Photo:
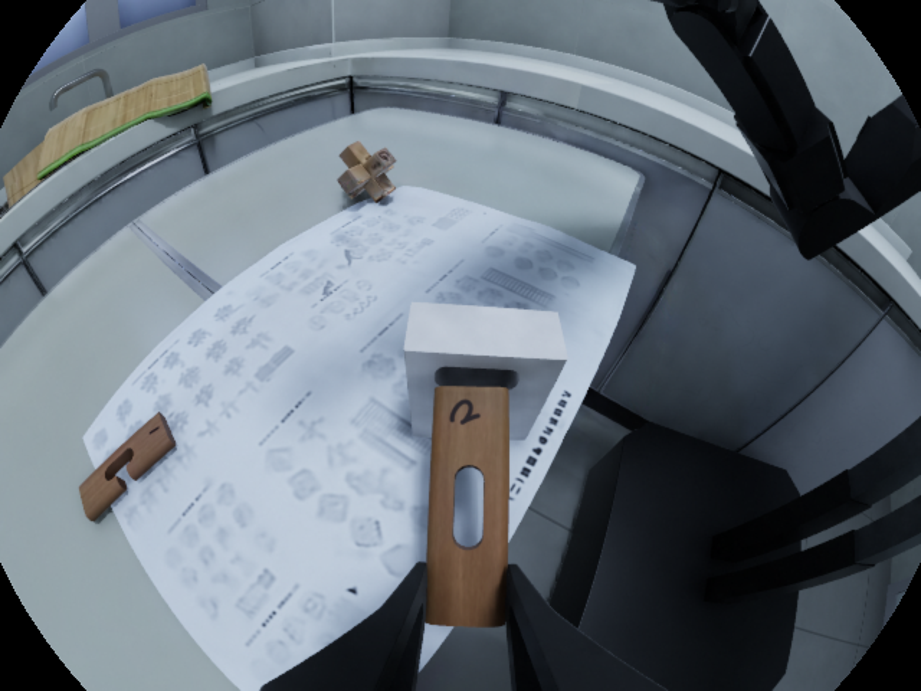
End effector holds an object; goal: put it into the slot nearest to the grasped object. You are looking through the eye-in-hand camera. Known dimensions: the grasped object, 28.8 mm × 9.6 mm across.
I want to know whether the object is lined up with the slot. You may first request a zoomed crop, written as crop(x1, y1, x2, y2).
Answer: crop(230, 260, 600, 630)
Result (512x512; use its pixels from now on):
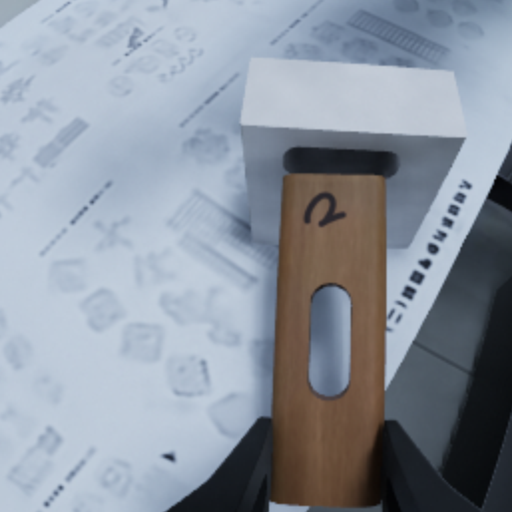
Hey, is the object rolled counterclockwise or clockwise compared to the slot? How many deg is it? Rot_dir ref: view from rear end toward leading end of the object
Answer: counterclockwise, 6 degrees
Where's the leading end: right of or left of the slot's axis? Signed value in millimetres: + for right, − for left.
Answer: -2.2
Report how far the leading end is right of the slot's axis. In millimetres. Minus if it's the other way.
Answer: -2.2
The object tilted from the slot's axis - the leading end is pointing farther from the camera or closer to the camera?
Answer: closer
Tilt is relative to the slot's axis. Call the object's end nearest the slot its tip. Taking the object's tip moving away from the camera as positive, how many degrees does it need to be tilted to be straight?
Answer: 15°
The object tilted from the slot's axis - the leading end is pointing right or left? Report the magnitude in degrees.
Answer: right, 1 degree
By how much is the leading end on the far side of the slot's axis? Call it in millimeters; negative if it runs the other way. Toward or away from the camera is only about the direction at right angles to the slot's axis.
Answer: -0.3
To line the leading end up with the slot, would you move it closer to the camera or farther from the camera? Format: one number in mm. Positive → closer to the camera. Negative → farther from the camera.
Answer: -0.3
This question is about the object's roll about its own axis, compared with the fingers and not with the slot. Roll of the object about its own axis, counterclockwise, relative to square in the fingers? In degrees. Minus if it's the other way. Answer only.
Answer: 1
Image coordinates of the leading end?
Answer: [334, 179]
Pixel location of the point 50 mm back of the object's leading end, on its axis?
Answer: [329, 362]
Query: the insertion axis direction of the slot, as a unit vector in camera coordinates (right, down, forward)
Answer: [0.02, -0.77, 0.64]
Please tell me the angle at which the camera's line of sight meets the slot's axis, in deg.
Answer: 56 degrees
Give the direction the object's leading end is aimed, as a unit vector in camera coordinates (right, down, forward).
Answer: [0.03, -0.91, 0.42]
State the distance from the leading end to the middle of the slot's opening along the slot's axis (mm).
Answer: 5.5 mm
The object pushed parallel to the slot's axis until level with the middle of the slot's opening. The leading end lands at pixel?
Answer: [334, 163]
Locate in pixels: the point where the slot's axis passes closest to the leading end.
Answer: [341, 180]
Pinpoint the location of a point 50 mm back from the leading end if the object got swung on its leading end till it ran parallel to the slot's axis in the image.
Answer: [332, 359]
